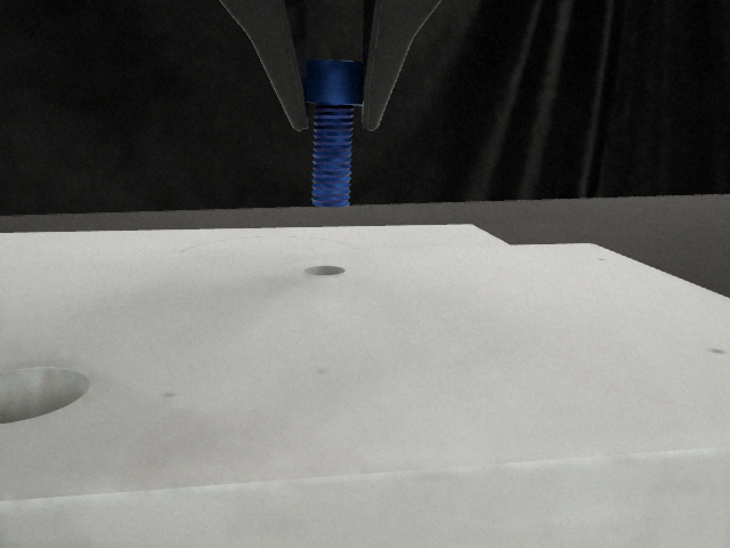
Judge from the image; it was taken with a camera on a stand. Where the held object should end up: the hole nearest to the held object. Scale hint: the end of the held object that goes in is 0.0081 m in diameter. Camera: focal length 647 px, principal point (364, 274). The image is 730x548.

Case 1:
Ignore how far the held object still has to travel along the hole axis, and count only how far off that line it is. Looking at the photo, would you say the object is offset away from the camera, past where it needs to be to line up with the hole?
No
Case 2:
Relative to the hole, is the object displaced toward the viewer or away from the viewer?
Toward the viewer
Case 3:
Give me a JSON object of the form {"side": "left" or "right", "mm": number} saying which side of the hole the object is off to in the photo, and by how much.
{"side": "right", "mm": 1}
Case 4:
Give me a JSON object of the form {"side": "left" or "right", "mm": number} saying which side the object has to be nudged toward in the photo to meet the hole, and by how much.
{"side": "left", "mm": 1}
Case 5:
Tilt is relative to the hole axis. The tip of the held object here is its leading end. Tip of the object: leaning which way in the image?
Left
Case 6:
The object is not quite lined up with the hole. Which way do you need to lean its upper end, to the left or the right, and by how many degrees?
To the left, 3°
